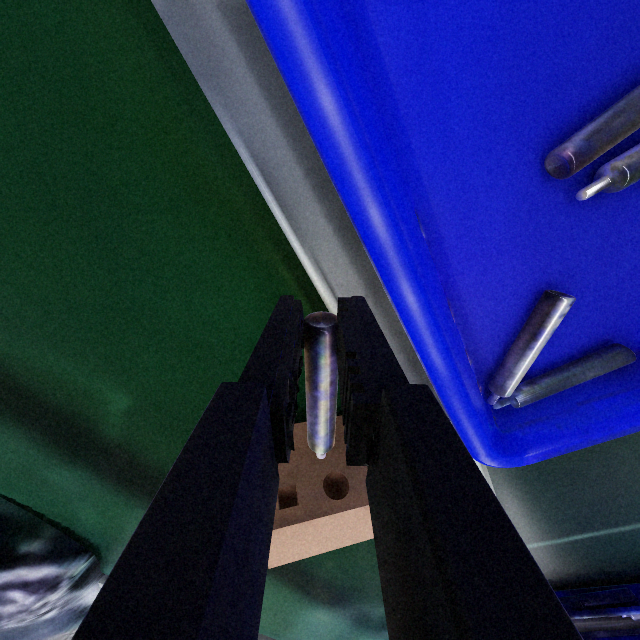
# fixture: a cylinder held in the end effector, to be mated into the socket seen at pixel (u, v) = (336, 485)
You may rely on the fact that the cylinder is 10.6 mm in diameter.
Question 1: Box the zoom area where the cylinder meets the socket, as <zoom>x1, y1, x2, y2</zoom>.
<zoom>220, 370, 430, 580</zoom>
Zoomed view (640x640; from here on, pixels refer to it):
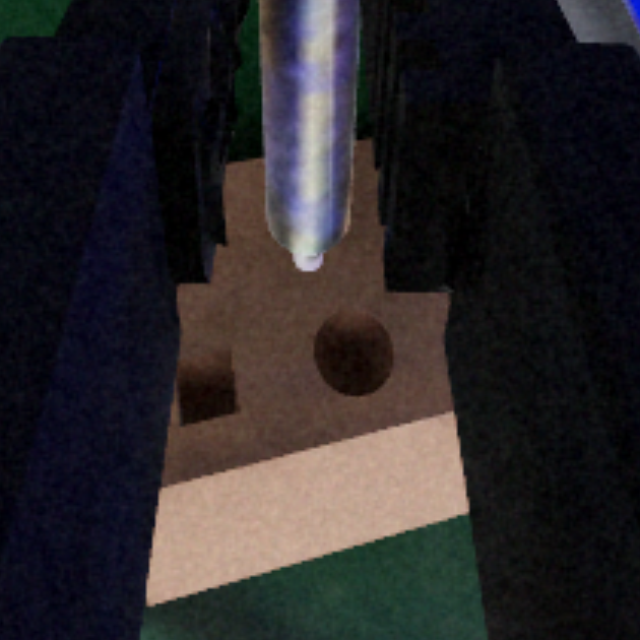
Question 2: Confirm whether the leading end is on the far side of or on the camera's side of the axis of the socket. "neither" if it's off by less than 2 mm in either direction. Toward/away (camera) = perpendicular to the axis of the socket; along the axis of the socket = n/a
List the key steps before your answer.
Leading end at (308, 262), socket at (353, 351)
Gap along the axis ≈ 29.8 mm
Pushed straight in, it lands at (304, 377)
Its miss has a component of 31.9 px towards the camera
Scale that way ≈ 6.93 px/mm
Offset = 31.9 / 6.93 = 4.6 mm
Answer: Camera's side
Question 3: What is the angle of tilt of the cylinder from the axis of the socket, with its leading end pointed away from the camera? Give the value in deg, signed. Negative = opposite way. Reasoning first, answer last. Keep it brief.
Leading end at (308, 262)
30 mm back along its center line: (309, 109)
If it were straight, that would be at (313, 106)
The difference has a component of 3.0 px towards the camera
At about 6.84 px/mm, that's 3.0 / 6.84 = 0.4 mm
Its back end leans asin(0.4 / 30) = 1° that way, so its leading end points away from the camera
Answer: 1
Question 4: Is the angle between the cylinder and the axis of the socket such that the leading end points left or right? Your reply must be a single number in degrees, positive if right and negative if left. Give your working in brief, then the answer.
Leading end at (308, 262)
30 mm back along its center line: (309, 109)
If it were straight, that would be at (313, 106)
The difference has a component of 3.8 px left
At about 8.61 px/mm, that's 3.8 / 8.61 = 0.4 mm
Its back end leans asin(0.4 / 30) = 1° that way, so its leading end points right
Answer: 1
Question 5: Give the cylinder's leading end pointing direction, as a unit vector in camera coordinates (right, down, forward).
[0.00, 0.87, 0.49]
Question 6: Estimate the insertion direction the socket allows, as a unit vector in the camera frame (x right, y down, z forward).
[-0.02, 0.88, 0.48]
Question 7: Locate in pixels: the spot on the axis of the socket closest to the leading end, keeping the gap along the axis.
(364, 236)
